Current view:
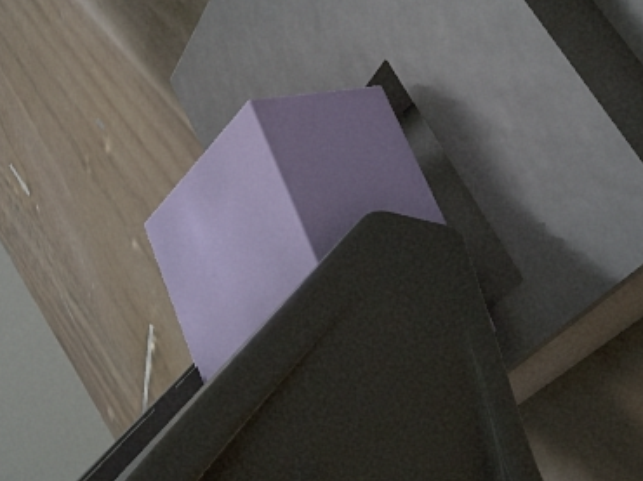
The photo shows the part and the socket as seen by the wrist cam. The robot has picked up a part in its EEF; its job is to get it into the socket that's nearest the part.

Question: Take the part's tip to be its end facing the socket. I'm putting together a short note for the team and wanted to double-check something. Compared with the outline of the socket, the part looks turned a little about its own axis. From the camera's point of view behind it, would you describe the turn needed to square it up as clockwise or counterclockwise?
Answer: Counterclockwise
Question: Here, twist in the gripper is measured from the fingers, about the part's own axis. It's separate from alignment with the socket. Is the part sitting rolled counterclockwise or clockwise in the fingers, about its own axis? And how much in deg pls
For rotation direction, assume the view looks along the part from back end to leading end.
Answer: 1 degree clockwise
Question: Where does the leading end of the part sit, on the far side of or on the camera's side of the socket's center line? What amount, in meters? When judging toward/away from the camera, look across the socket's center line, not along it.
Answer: 0.0000 m
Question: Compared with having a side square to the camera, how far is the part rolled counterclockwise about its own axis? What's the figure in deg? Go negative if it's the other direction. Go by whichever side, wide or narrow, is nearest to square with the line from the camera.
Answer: 15
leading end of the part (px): (364, 257)
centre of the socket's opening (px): (384, 236)
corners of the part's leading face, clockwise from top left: (262, 201), (382, 84), (498, 330), (348, 411)
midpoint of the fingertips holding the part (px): (326, 286)
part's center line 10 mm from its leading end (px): (300, 273)
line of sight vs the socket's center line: 50 degrees
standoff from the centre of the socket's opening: 0.0041 m
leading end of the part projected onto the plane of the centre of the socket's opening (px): (388, 250)
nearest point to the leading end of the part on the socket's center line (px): (360, 242)
